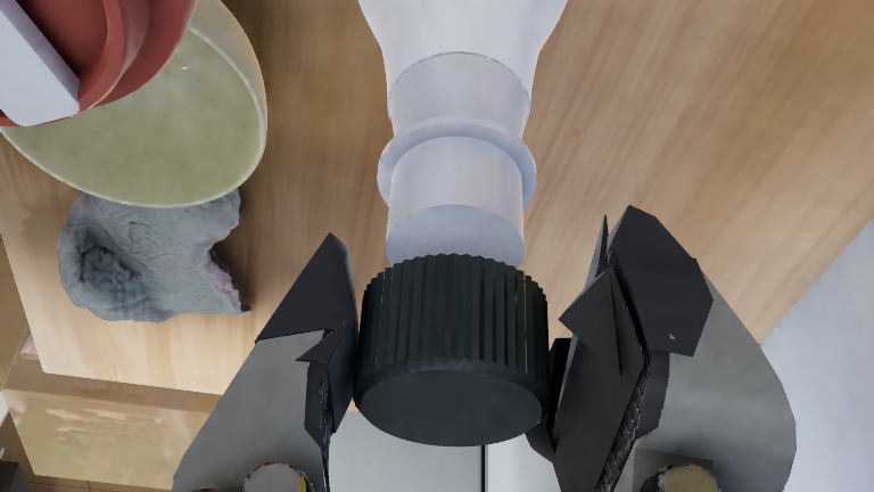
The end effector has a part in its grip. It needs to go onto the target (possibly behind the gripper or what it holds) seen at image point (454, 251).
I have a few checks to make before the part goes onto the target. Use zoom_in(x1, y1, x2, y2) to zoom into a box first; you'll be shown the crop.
zoom_in(240, 60, 610, 430)
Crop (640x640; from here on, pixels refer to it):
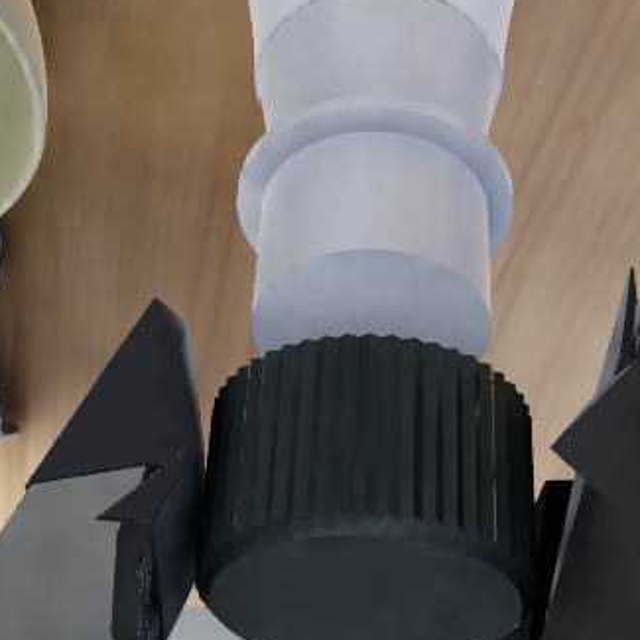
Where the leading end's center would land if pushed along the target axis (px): (374, 299)
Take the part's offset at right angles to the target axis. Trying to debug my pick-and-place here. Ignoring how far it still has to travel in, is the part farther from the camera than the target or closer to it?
Closer
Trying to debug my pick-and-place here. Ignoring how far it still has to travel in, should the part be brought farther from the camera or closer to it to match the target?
Farther
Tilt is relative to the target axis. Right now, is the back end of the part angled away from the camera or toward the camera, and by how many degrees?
Away from the camera, 4 degrees
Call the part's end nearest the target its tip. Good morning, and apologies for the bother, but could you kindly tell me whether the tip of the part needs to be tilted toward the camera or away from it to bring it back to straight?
Away
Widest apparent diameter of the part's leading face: 318 px
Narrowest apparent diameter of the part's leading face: 167 px
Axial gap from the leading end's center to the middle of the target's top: 16.2 mm
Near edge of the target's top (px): (373, 248)
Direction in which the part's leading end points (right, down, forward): [0.04, -0.81, 0.58]
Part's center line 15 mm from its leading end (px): (366, 562)
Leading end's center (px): (371, 424)
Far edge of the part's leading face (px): (369, 500)
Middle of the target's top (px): (371, 330)
